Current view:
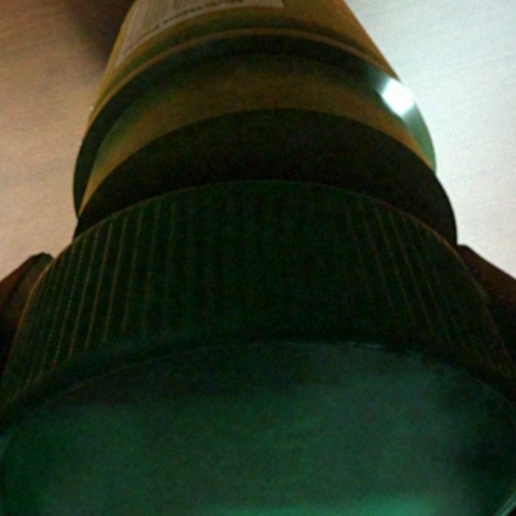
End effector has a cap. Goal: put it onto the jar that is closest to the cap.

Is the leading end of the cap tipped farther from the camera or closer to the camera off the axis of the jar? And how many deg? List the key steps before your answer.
If it were straight, the cap would be seen about 54° from end-on
It's seen about 56° from end-on
Its rear end leans 56 - 54 = 2° farther from the camera, so its leading end points closer to the camera
Answer: 2° closer
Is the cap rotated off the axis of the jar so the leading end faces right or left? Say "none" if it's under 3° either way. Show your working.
Leading end at (252, 351)
20 mm back along its center line: (261, 502)
If it were straight, that would be at (264, 499)
The difference has a component of 3.0 px left
At about 8.35 px/mm, that's 3.0 / 8.35 = 0.4 mm
Its rear end leans asin(0.4 / 20) = 1° that way, so its leading end points right
Answer: none
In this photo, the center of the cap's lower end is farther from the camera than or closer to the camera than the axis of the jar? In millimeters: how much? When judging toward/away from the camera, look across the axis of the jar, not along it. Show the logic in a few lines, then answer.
Leading end at (252, 351), jar at (266, 277)
Gap along the axis ≈ 7.2 mm
Pushed straight on, it lands at (249, 313)
Its miss has a component of 33.7 px farther from the camera
Scale that way ≈ 4.32 px/mm
Offset = 33.7 / 4.32 = 7.8 mm
Answer: 7.8 mm farther
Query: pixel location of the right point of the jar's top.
(461, 257)
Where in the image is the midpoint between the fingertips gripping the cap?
(249, 278)
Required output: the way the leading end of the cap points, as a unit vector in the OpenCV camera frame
[-0.03, -0.55, 0.83]
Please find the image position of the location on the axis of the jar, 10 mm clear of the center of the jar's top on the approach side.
(273, 332)
